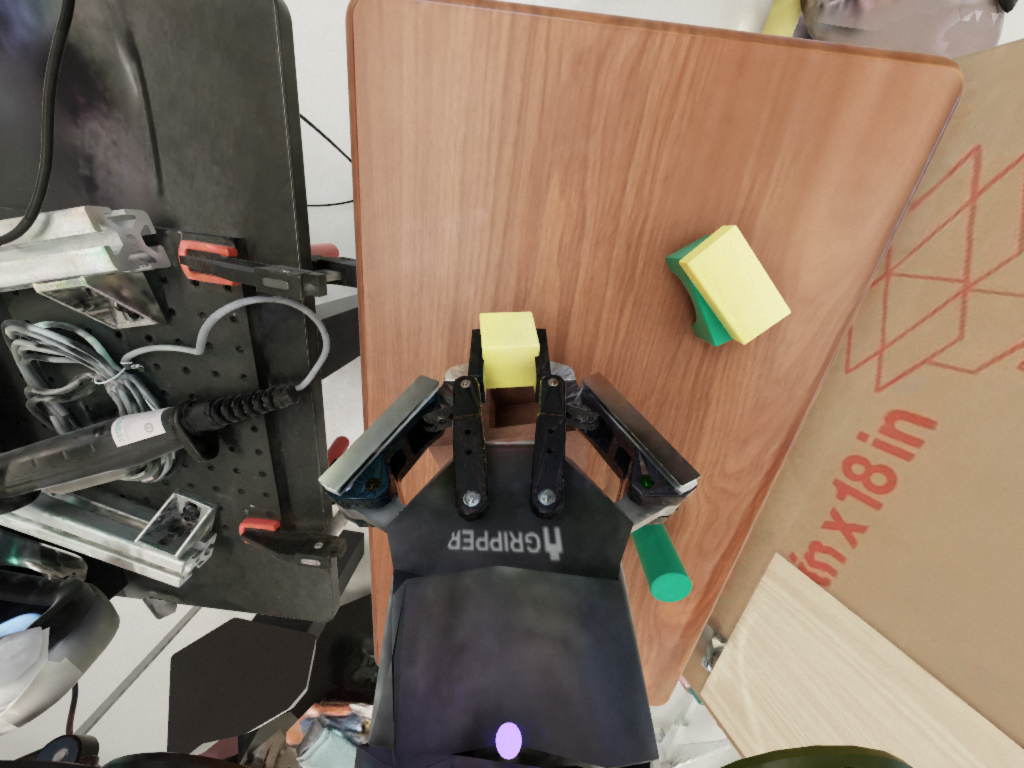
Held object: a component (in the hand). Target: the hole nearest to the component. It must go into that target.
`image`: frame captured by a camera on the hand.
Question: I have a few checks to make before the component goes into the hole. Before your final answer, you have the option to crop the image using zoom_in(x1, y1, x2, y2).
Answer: zoom_in(440, 300, 600, 460)
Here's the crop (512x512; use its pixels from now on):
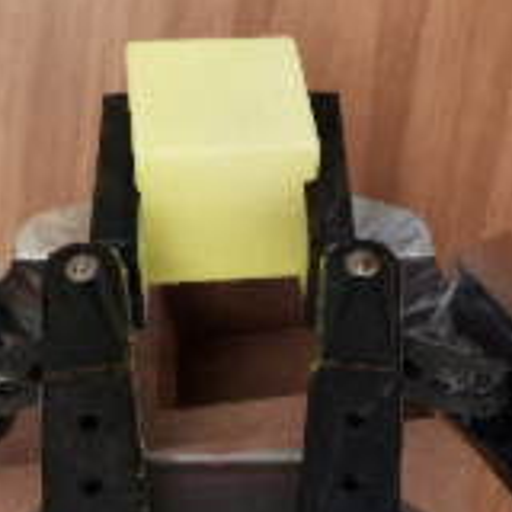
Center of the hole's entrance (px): (239, 334)
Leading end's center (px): (218, 222)
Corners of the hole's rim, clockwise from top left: (160, 285), (317, 264), (330, 391), (154, 412)
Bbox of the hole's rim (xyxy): [154, 264, 330, 412]
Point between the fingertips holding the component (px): (221, 133)
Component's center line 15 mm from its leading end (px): (220, 157)
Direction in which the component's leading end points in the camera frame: [-0.03, 0.69, 0.72]
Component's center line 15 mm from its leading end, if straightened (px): (202, 156)
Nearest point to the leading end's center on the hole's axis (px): (219, 248)
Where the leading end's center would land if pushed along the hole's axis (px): (238, 308)
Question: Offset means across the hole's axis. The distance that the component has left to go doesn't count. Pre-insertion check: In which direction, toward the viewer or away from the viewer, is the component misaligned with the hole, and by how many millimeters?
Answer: Away from the viewer, 7.0 mm
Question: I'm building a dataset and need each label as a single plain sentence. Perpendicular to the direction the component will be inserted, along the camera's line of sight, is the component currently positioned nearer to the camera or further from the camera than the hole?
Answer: It is positioned further from the camera.
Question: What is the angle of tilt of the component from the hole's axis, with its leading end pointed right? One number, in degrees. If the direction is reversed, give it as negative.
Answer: -11
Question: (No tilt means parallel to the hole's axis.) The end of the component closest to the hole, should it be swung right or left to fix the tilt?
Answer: It should be swung right.
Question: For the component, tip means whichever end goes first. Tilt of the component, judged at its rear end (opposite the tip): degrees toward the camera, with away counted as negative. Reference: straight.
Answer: 4°
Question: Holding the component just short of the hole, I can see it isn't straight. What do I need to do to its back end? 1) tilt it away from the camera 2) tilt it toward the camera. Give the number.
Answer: 1
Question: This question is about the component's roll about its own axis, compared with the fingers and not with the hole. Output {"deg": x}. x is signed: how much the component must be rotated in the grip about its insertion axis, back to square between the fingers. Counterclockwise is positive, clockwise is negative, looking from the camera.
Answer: {"deg": -5}
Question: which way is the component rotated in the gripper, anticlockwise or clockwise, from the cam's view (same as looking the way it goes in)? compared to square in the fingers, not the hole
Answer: anticlockwise
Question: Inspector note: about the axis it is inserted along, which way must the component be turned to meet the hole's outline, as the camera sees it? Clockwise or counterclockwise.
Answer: clockwise
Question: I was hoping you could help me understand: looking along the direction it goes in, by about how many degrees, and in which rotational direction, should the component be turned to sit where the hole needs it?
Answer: 5° clockwise
